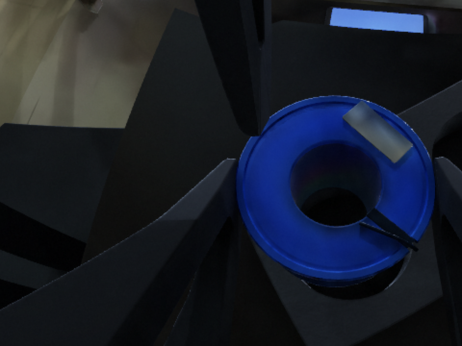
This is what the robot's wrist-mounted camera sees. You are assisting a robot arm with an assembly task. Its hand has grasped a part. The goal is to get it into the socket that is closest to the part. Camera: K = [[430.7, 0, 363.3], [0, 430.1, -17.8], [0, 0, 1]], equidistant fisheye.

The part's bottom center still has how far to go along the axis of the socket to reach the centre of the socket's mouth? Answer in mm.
Unclear when looking along the axis: probably 21 to 41 mm. A side view would settle it.
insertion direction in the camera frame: [-0.03, 0.69, 0.72]
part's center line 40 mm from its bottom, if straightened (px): (329, 185)
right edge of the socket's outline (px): (413, 237)
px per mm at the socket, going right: 2.5
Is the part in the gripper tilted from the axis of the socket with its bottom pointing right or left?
left
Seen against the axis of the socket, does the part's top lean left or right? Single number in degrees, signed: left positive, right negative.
-2
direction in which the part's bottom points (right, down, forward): [-0.07, 0.69, 0.72]
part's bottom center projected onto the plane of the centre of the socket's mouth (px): (336, 236)
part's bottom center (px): (333, 218)
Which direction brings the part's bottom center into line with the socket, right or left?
right
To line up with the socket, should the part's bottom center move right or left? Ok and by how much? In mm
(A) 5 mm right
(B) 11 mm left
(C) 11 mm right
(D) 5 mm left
A
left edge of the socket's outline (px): (284, 235)
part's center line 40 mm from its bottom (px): (335, 183)
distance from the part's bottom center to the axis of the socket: 5 mm
